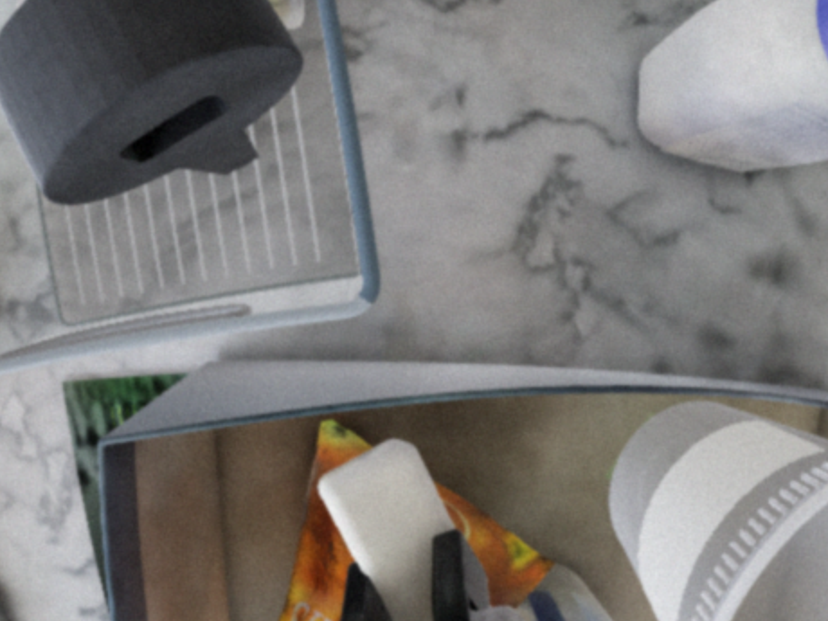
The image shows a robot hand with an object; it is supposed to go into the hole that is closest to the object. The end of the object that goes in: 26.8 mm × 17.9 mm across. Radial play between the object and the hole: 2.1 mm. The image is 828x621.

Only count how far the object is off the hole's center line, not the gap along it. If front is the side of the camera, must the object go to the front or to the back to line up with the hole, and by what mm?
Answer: To the back, 18.7 mm.

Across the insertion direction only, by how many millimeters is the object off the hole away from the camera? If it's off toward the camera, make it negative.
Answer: -18.7 mm

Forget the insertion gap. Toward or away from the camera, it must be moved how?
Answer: Away from the camera

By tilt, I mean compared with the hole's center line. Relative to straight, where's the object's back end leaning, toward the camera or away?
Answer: It's leaning toward the camera.

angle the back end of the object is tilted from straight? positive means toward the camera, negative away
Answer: +4°

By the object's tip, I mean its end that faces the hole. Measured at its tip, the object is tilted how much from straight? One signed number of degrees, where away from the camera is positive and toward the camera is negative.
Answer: +4°
